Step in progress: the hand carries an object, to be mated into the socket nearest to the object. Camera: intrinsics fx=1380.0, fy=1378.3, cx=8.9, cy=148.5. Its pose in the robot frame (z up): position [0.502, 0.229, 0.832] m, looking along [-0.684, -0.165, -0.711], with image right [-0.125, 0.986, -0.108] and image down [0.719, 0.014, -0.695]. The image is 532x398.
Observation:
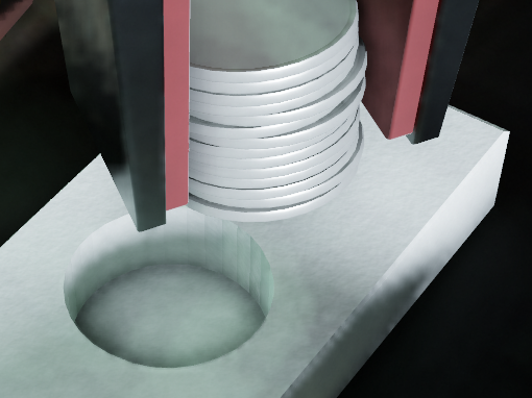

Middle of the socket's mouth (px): (167, 283)
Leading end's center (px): (258, 156)
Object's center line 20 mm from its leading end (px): (250, 20)
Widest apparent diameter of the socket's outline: 210 px
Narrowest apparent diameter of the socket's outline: 160 px
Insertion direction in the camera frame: [0.11, 0.69, 0.71]
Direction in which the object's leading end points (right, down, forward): [0.15, 0.79, 0.59]
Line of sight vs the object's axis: 52 degrees
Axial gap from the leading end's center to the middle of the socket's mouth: 20.4 mm
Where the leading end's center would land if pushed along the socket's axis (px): (255, 261)
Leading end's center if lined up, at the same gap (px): (163, 180)
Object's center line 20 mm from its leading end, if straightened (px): (261, 35)
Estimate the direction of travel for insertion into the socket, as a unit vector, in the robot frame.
[0.00, 0.00, -1.00]
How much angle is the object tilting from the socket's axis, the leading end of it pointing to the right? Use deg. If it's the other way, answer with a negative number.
4
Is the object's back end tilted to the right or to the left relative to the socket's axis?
Left
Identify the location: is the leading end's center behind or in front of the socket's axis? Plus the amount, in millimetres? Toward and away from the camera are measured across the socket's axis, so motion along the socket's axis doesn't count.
Behind, 4.0 mm
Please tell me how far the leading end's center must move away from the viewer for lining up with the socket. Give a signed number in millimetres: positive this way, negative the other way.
-4.0
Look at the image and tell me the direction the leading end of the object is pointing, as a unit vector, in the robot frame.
[0.15, 0.07, -0.99]
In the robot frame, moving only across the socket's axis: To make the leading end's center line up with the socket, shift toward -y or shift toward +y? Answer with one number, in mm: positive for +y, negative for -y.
-11.6
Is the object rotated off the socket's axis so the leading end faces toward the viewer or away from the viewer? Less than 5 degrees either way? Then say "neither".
Toward
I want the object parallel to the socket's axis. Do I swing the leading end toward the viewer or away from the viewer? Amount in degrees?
Away, 9 degrees
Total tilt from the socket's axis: 9 degrees
